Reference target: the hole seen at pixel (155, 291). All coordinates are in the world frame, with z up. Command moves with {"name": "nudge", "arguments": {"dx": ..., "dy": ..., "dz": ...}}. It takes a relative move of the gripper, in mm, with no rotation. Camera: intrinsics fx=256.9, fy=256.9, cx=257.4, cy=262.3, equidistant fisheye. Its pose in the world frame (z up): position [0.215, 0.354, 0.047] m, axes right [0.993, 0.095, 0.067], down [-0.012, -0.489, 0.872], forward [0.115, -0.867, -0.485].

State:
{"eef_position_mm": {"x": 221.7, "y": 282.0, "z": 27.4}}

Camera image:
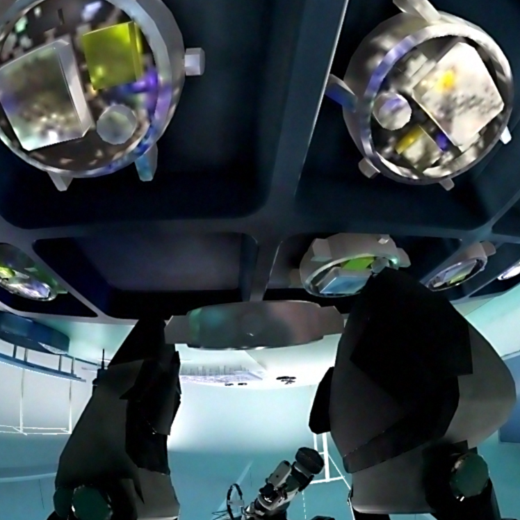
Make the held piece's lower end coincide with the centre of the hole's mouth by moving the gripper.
{"name": "nudge", "arguments": {"dx": -30.5, "dy": -9.9, "dz": -9.4}}
